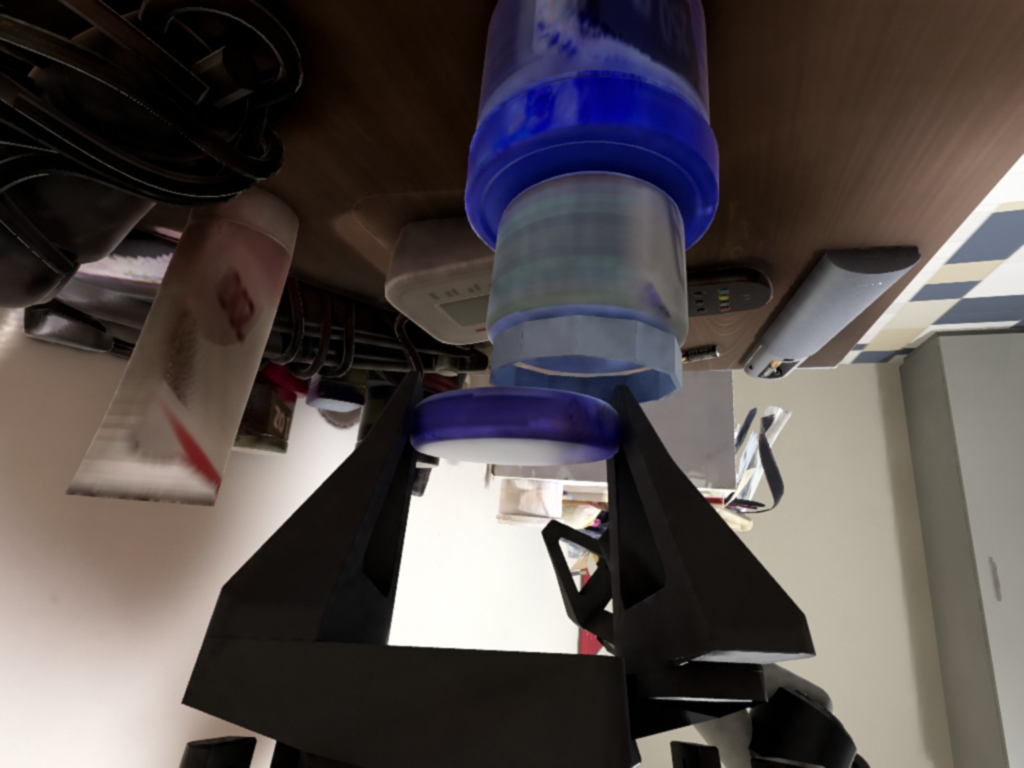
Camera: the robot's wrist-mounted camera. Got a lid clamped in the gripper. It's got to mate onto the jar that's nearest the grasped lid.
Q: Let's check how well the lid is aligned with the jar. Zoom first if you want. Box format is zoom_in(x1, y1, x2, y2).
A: zoom_in(250, 150, 760, 660)
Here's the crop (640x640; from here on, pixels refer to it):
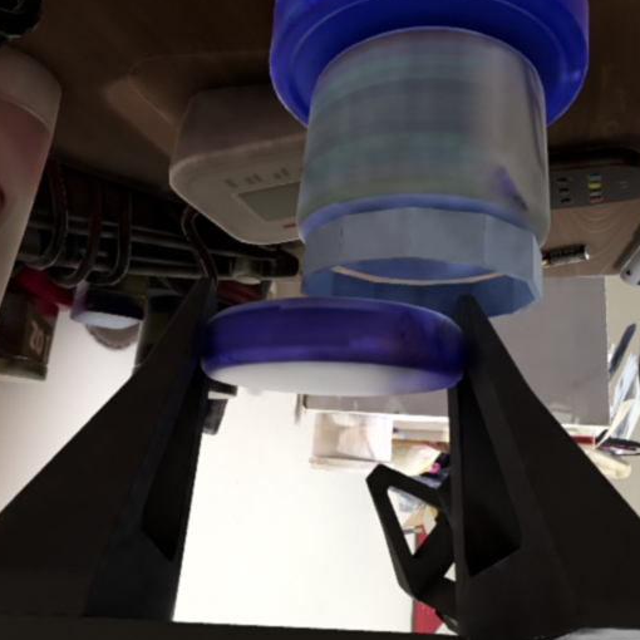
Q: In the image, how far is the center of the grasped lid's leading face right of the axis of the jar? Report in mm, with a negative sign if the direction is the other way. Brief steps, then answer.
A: Leading end at (336, 326), jar at (416, 296)
Gap along the axis ≈ 6.6 mm
Pushed straight on, it lands at (338, 299)
Its miss has a component of 77.6 px left
Scale that way ≈ 4.32 px/mm
Offset = 77.6 / 4.32 = 18.0 mm
Final answer: -18.0
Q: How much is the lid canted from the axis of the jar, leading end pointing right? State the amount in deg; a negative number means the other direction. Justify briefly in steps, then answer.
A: Leading end at (336, 326)
10 mm back along its center line: (334, 368)
If it were straight, that would be at (332, 368)
The difference has a component of 1.5 px right
At about 4.3 px/mm, that's 1.5 / 4.3 = 0.3 mm
Its rear end leans asin(0.3 / 10) = 2° that way, so its leading end points left
Final answer: -2
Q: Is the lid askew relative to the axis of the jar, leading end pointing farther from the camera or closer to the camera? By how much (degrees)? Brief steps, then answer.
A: Leading end at (336, 326)
10 mm back along its center line: (334, 368)
If it were straight, that would be at (332, 368)
The difference has a component of 0.1 px closer to the camera
At about 0.66 px/mm, that's 0.1 / 0.66 = 0.2 mm
Its rear end leans asin(0.2 / 10) = 1° that way, so its leading end points farther from the camera
Final answer: 1 deg farther
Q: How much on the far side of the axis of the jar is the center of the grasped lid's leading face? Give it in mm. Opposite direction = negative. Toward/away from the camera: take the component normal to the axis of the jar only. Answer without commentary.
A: 7.4
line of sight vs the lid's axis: 77 deg
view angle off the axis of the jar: 75 deg
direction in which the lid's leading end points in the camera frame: [0.05, -0.96, 0.28]
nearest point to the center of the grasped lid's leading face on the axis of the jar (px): (414, 324)
